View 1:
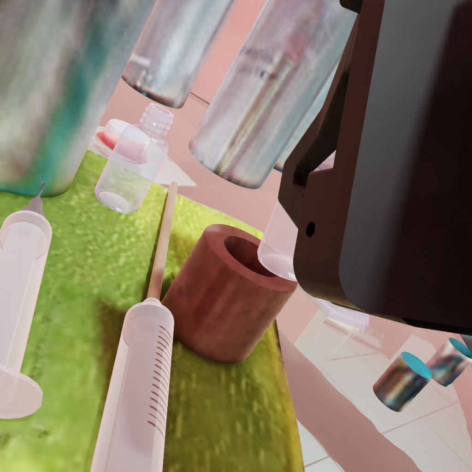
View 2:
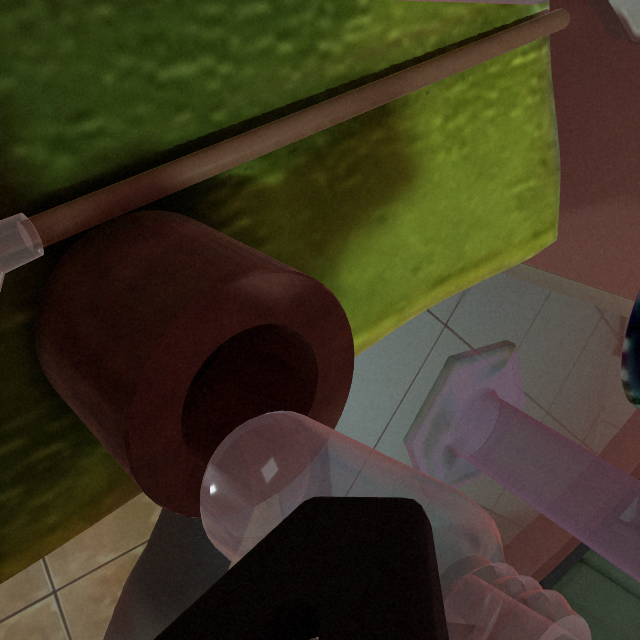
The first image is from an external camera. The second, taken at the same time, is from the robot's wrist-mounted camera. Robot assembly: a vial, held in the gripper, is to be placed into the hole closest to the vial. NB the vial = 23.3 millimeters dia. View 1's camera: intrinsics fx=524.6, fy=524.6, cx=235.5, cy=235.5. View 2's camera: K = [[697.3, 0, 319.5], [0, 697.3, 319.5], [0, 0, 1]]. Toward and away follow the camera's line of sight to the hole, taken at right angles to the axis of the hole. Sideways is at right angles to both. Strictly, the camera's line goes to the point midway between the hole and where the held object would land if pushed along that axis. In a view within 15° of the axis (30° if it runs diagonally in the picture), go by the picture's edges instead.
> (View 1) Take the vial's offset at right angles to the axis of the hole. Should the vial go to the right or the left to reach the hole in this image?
The left

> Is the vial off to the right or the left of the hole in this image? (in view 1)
The right

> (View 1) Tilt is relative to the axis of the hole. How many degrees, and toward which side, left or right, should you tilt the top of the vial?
11 degrees, right

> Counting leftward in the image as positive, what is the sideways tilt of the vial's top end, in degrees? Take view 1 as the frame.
11°
